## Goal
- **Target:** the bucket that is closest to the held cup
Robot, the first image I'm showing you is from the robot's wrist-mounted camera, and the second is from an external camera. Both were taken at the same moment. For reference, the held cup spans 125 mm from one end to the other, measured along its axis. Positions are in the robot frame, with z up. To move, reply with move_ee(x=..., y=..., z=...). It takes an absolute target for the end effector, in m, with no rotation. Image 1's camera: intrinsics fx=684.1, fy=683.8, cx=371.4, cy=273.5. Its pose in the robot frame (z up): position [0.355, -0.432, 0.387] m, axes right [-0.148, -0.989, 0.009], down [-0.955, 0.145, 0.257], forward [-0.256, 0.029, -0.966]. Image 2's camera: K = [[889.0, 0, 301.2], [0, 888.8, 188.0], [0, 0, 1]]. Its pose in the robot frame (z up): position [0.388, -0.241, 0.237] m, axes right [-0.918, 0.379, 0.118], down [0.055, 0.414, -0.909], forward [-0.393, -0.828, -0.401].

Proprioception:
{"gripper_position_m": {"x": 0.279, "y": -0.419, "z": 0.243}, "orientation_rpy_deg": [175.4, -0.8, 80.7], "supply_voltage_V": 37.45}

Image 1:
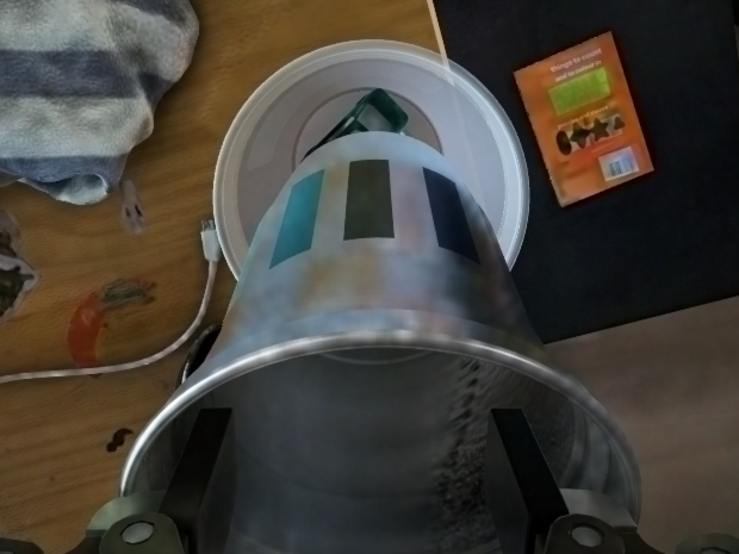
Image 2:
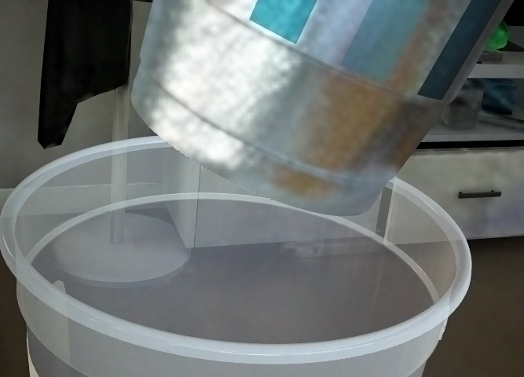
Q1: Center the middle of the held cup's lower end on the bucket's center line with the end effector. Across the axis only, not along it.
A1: move_ee(x=0.280, y=-0.419, z=0.243)
